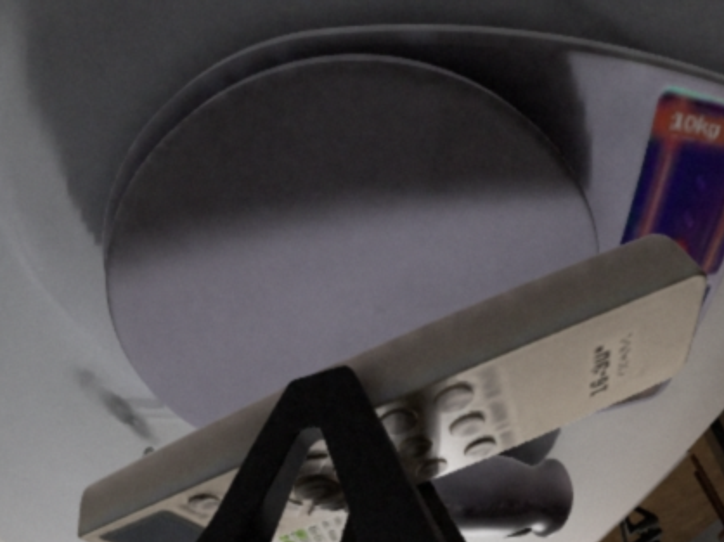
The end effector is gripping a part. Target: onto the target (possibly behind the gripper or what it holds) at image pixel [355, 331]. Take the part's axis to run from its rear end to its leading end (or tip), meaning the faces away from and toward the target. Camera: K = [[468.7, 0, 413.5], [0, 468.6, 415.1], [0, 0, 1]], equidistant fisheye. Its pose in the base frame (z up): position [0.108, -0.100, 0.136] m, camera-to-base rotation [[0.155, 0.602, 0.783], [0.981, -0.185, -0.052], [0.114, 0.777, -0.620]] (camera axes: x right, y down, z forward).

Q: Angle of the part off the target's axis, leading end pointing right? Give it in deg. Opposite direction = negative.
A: -9

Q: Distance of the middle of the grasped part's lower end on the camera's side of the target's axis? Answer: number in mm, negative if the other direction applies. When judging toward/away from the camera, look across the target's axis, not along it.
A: -1.6

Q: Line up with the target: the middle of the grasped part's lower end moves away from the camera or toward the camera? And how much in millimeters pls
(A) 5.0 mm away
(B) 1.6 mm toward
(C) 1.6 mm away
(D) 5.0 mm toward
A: B

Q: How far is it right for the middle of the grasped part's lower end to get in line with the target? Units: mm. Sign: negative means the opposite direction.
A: -0.5

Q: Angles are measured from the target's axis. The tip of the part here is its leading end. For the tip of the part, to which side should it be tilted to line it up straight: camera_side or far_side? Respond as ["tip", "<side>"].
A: ["tip", "far_side"]

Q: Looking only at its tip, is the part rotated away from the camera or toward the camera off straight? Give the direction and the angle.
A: Toward the camera, 3°

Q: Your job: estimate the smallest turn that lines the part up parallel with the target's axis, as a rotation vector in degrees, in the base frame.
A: [8, -5, 0]

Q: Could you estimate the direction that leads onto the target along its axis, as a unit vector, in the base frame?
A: [0.00, 0.00, -1.00]

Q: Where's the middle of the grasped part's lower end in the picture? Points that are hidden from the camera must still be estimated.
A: x=360, y=402

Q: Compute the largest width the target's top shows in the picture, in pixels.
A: 497 px

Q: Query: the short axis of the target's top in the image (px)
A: 401 px

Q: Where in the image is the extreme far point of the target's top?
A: x=362, y=470

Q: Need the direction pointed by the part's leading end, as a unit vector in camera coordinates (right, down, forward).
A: [-0.26, -0.80, 0.55]

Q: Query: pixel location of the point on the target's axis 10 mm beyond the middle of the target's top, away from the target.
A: x=356, y=355

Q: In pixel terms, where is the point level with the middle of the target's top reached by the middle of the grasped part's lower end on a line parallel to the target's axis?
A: x=357, y=335
